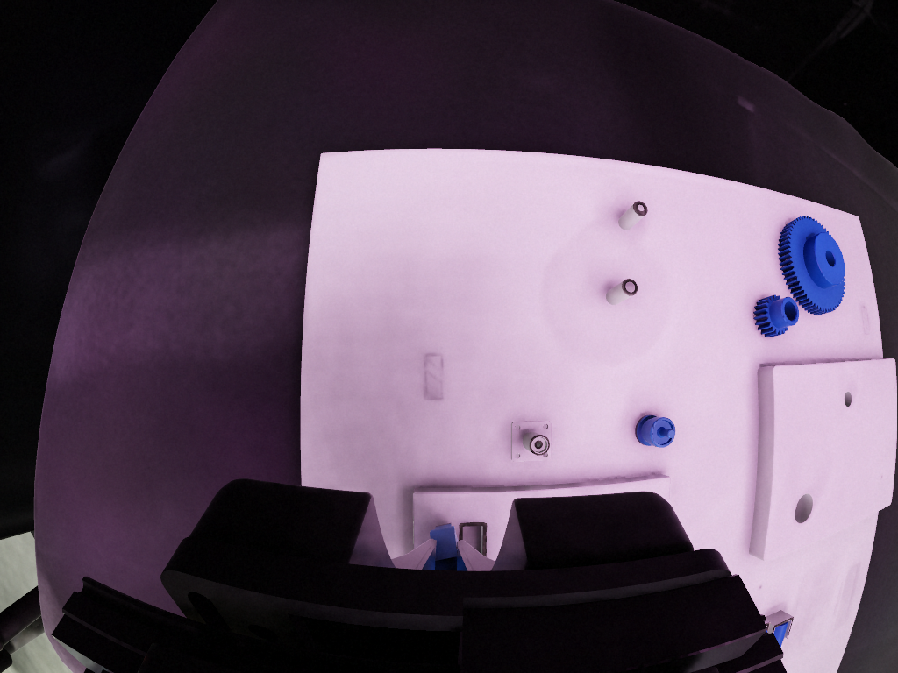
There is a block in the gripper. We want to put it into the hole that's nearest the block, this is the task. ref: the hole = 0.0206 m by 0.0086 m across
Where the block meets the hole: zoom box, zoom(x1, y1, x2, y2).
zoom(400, 470, 500, 570)
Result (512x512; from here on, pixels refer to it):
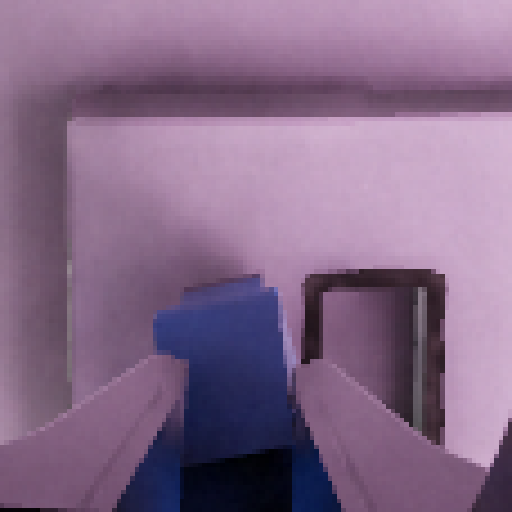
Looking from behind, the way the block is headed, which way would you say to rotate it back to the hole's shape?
Clockwise.
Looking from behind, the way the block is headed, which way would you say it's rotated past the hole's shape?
Counterclockwise.
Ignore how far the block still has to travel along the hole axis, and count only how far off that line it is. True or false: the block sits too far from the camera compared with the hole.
False
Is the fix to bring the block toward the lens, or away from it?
Away from the lens, 5 mm.
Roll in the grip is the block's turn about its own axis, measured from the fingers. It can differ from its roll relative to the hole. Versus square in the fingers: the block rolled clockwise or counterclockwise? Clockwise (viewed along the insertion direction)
Counterclockwise
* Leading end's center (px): (249, 383)
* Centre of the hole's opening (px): (373, 403)
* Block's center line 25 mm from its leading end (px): (248, 508)
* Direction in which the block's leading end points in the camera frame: [0.00, 0.14, 0.99]
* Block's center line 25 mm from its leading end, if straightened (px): (256, 505)
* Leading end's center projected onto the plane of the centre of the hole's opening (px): (248, 367)
